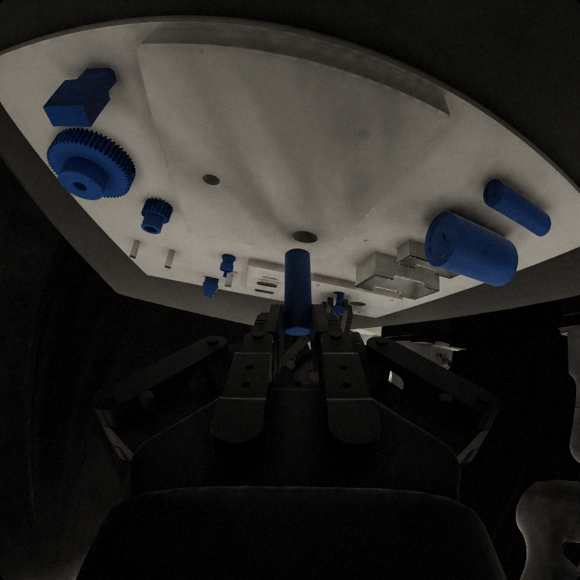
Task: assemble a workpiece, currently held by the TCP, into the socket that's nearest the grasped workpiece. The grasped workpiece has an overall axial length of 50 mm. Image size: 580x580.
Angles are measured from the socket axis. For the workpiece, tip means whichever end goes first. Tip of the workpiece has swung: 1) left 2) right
1
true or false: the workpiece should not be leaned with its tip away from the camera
true
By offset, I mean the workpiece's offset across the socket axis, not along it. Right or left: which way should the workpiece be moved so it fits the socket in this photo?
right
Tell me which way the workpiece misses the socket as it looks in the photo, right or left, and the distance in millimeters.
Left, 3 millimeters
